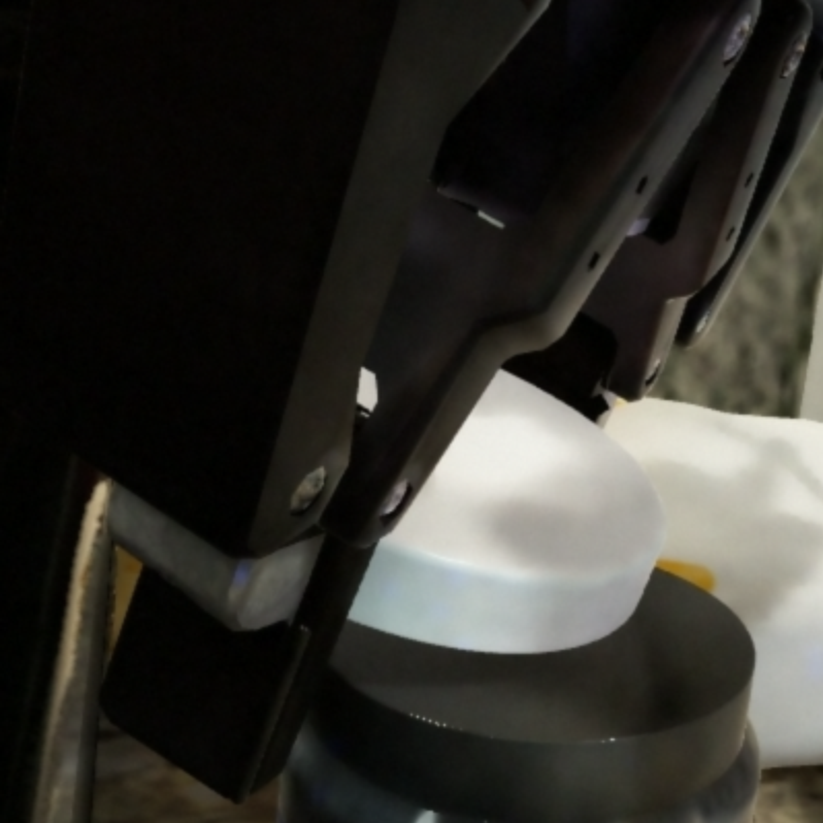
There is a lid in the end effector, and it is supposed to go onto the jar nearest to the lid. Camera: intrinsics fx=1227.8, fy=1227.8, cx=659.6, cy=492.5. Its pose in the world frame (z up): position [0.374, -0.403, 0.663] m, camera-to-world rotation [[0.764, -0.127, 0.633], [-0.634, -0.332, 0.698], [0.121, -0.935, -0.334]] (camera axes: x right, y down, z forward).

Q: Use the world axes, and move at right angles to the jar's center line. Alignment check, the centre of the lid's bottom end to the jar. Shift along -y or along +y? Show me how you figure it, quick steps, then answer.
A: Move right ≈ 17.7 mm, along [0.84, -0.55, 0.00]
Move to the far side ≈ -8.5 mm, along [0.55, 0.84, 0.00]
y: 17.7 × -0.55 + -8.5 × 0.84 = -16.9 mm
Answer: -y
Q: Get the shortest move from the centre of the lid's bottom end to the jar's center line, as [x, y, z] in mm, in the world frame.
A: [10.1, -16.8, 0.0]
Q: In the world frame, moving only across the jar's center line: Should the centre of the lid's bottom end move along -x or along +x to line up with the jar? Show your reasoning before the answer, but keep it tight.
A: Move right ≈ 17.7 mm, along [0.84, -0.55, 0.00]
Move to the far side ≈ -8.5 mm, along [0.55, 0.84, 0.00]
x: 17.7 × 0.84 + -8.5 × 0.55 = 10.2 mm
Answer: +x
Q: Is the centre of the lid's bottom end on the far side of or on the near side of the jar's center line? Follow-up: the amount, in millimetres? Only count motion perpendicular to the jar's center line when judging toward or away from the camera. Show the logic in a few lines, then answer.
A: Leading end at [412, 502], jar at [538, 622]
Gap along the axis ≈ 12.4 mm
Pushed straight on, it lands at [407, 586]
Its miss has a component of 27.2 px to the far side
Scale that way ≈ 3.21 px/mm
Offset = 27.2 / 3.21 = 8.5 mm
Answer: 8.5 mm to the far side
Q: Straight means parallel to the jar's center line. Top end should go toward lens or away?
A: away
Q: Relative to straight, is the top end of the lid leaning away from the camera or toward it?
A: It leans 6 degrees toward the camera.
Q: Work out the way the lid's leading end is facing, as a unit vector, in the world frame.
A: [-0.17, 0.23, -0.96]
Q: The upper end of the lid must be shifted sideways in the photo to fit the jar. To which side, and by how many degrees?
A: Left, 16°
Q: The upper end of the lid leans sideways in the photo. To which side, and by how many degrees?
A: Right, 16°
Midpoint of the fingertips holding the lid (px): [335, 668]
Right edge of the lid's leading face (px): [639, 575]
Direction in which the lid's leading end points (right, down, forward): [-0.39, 0.84, 0.38]
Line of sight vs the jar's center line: 64 degrees
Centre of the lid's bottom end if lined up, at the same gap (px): [546, 535]
